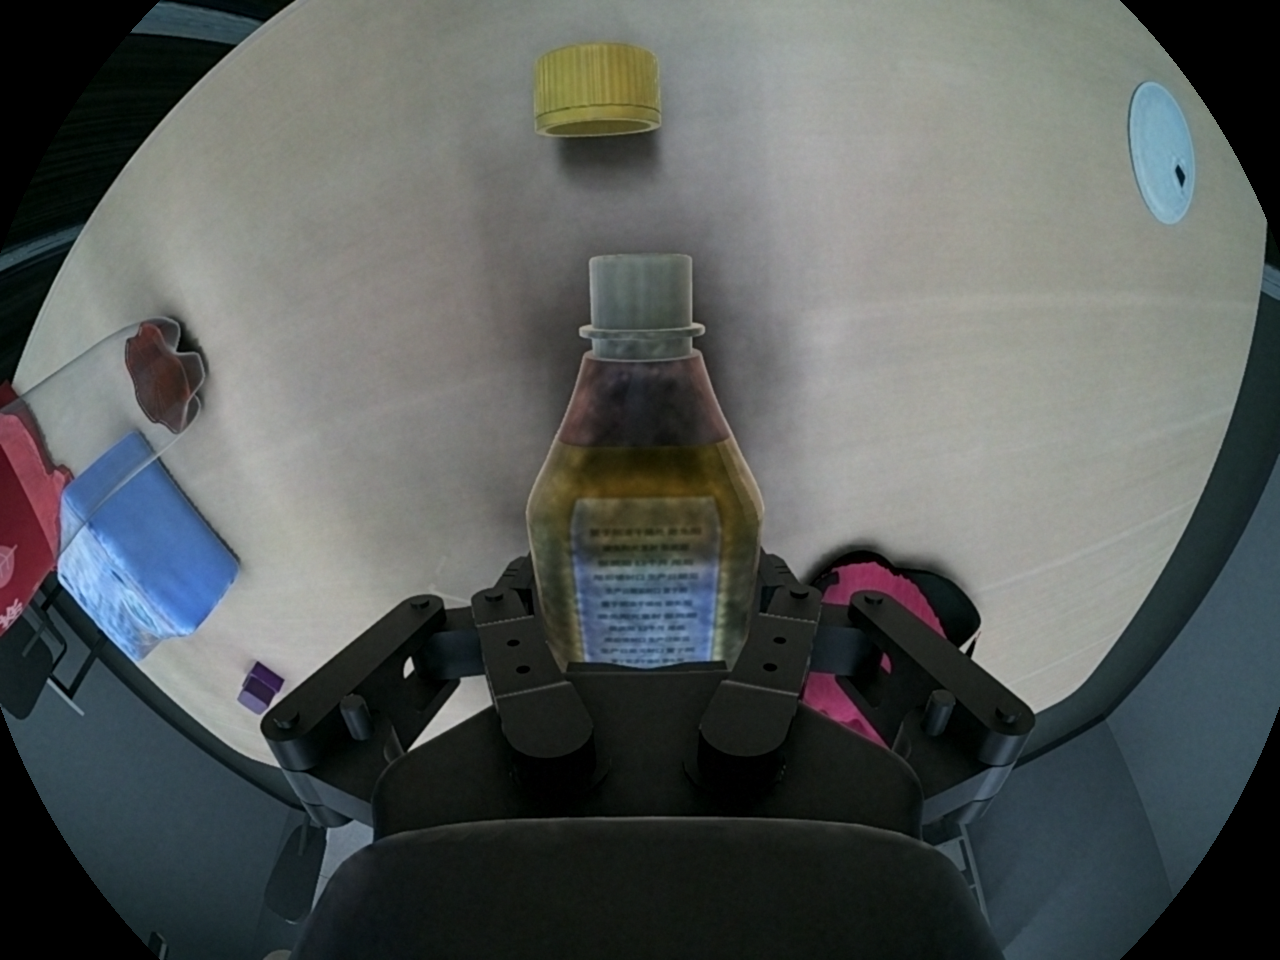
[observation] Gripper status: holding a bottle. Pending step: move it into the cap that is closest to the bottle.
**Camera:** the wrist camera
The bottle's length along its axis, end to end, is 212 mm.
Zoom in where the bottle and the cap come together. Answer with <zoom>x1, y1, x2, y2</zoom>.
<zoom>290, 0, 960, 670</zoom>
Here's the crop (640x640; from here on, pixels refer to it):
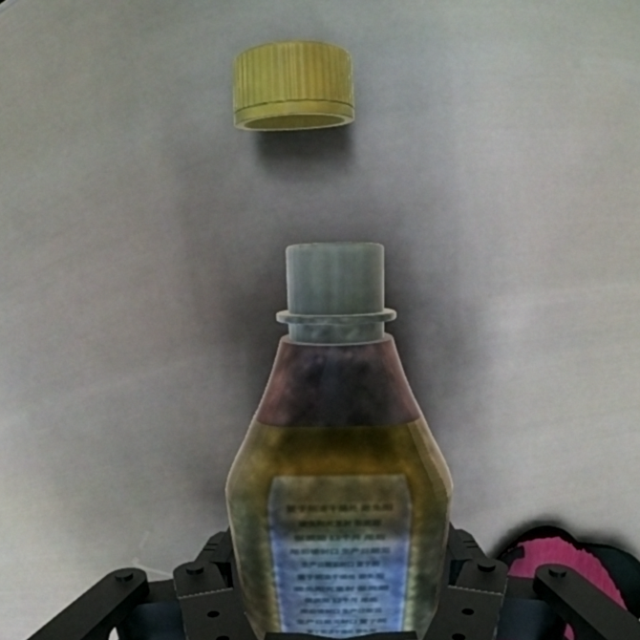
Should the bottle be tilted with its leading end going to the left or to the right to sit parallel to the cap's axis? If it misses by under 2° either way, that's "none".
none
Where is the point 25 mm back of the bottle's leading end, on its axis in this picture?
(336, 336)
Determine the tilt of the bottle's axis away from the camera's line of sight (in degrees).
87
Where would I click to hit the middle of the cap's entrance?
(294, 122)
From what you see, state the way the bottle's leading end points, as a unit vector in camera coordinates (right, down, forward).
[-0.02, -0.91, -0.41]
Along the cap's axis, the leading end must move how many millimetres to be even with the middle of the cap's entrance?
34 mm
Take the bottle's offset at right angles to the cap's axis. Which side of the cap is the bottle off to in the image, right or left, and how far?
Right, 9 mm
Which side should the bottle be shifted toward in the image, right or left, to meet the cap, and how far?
Left, 9 mm
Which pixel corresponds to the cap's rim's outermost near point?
(291, 114)
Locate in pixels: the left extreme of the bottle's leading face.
(285, 246)
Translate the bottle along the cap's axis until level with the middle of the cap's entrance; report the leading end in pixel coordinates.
(331, 119)
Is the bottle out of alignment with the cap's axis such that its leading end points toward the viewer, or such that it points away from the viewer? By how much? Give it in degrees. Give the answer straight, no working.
11° away
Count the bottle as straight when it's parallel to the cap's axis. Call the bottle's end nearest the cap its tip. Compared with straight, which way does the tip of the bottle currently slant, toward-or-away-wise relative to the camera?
Away from the camera
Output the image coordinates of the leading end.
(334, 245)
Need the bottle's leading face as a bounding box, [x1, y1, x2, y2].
[285, 241, 383, 247]
